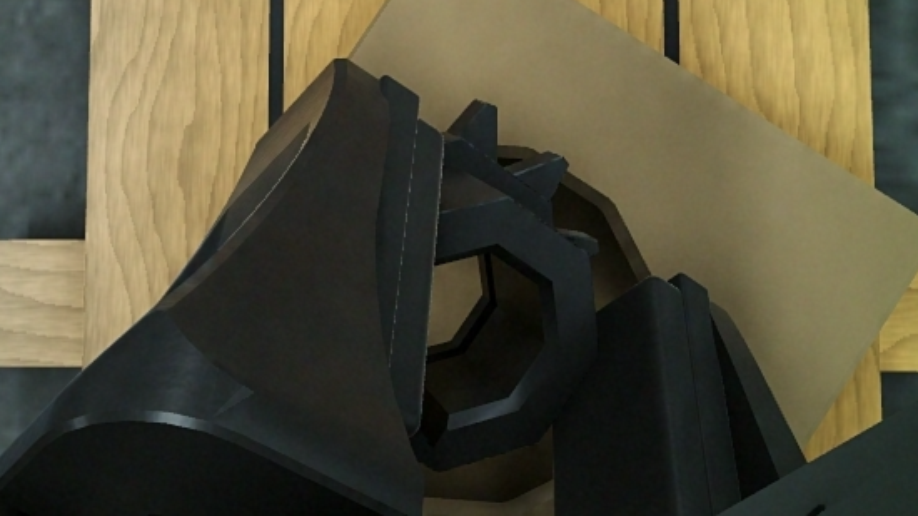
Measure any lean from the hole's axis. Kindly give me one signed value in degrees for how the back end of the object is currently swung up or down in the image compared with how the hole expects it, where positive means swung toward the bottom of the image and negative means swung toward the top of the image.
+18°

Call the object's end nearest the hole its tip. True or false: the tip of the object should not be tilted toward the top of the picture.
True

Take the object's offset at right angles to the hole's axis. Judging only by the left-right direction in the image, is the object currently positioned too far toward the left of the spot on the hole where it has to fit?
Yes

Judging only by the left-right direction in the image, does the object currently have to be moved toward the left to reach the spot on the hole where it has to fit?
No

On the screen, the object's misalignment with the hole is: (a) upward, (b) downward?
(a) upward

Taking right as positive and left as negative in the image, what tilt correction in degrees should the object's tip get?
20°
